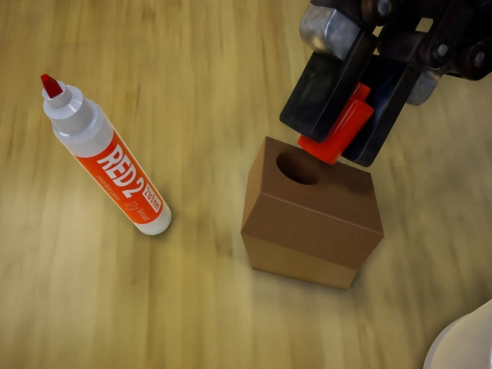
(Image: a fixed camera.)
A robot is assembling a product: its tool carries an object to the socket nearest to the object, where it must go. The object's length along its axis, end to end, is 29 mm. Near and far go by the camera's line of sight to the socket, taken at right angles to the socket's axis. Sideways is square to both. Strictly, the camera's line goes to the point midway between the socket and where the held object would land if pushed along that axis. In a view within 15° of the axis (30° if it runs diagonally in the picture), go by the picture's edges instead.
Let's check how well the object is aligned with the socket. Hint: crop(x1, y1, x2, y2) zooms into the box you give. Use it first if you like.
crop(250, 80, 400, 230)
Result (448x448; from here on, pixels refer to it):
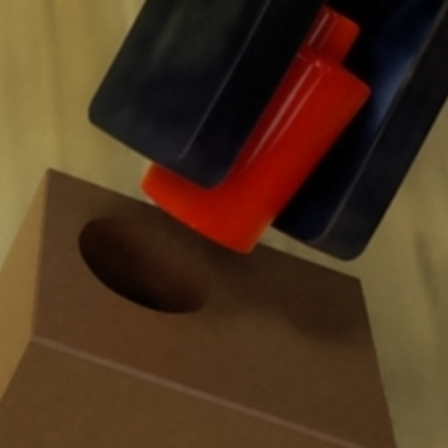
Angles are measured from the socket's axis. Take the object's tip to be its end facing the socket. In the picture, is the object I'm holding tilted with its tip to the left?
Yes
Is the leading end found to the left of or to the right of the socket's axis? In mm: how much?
2.6 mm right
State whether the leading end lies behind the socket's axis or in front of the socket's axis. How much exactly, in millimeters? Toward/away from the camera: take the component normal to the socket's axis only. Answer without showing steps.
0.4 mm in front
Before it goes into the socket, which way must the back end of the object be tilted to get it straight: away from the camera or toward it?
The back end must be tilted 20° toward the camera.
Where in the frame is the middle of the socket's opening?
(144, 264)
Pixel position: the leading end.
(193, 218)
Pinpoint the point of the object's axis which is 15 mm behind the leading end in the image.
(263, 110)
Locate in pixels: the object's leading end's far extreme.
(196, 209)
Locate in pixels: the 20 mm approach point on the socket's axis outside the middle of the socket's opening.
(215, 133)
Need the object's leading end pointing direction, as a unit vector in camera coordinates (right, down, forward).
[-0.49, 0.82, 0.28]
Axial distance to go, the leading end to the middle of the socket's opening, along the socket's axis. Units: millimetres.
9.1 mm
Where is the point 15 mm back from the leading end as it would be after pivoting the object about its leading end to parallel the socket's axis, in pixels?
(250, 116)
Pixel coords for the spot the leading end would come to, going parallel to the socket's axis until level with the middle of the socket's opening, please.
(162, 275)
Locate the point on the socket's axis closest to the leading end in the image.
(175, 207)
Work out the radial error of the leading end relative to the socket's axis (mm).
2.6
